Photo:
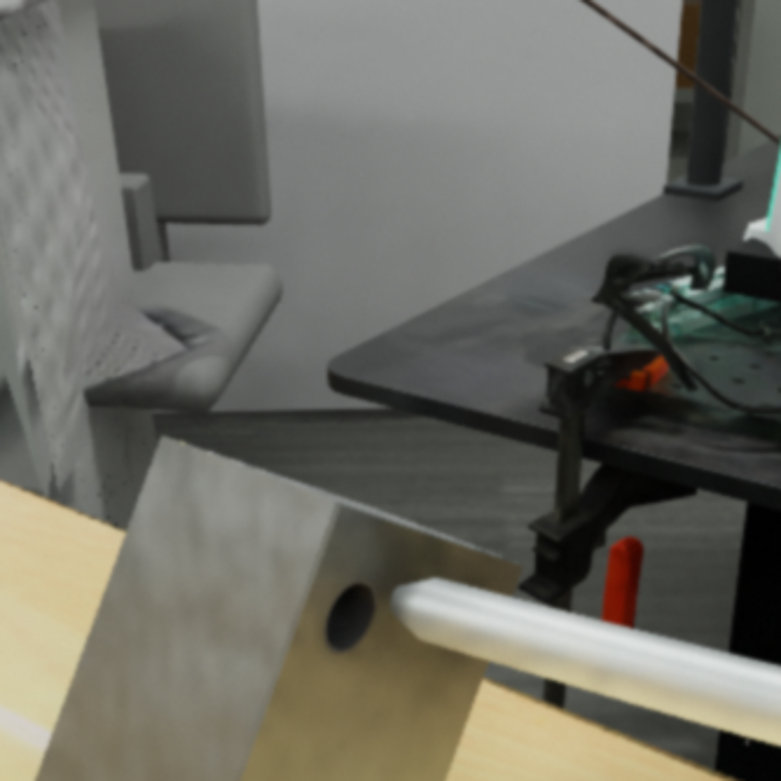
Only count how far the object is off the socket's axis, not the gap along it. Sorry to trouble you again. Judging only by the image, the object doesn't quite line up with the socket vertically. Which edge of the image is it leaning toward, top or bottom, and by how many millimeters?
Top, 3.5 mm
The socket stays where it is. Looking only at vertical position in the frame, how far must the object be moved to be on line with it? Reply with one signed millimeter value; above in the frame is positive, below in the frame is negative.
-3.5 mm
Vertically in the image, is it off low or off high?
High
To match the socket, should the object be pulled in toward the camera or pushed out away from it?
Pulled in
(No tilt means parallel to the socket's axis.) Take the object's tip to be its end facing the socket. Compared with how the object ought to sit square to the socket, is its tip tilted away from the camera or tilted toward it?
Away from the camera
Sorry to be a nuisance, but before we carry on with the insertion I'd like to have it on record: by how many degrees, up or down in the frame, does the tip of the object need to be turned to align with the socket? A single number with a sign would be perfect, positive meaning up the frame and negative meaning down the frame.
+6.0°
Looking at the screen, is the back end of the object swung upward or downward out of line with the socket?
upward
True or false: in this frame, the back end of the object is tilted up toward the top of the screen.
True
